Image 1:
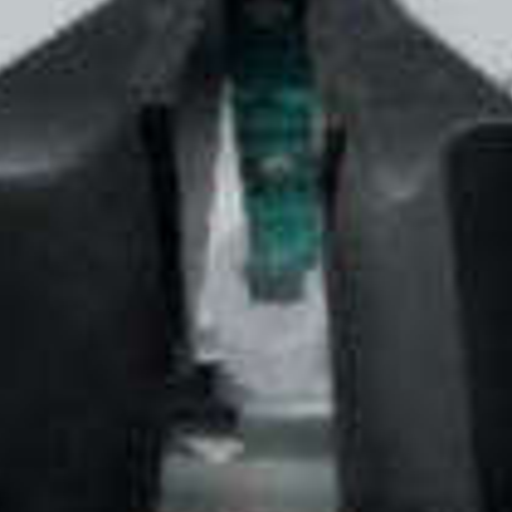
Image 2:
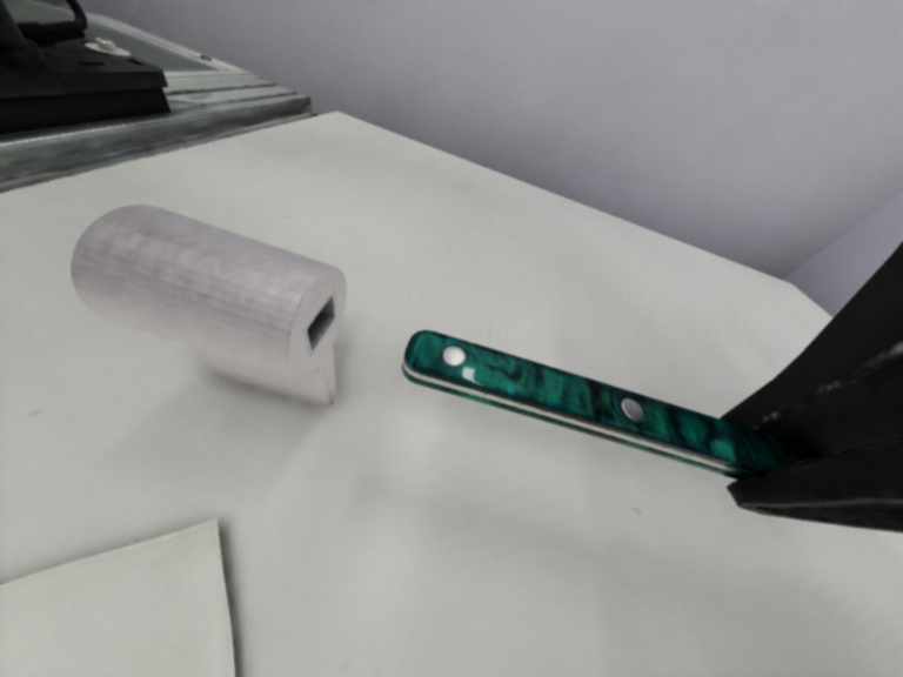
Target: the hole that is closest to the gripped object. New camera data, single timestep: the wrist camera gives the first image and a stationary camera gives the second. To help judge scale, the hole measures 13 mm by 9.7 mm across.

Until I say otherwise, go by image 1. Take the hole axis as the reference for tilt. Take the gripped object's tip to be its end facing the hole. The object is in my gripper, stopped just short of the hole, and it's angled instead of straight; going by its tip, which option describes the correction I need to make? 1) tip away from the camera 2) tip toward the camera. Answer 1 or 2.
2
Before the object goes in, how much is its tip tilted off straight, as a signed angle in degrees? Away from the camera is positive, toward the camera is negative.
+2.3°
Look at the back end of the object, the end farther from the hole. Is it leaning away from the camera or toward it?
Toward it
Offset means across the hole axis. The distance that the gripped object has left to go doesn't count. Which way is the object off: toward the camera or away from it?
Toward the camera, 4 mm.
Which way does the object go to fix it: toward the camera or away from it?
Away from the camera, 4 mm.
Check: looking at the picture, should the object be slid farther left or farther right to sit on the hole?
Farther left
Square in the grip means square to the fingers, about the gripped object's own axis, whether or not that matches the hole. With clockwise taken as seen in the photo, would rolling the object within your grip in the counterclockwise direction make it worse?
Yes
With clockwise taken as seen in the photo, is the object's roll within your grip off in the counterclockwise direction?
Yes
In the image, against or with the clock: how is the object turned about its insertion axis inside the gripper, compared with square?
against the clock
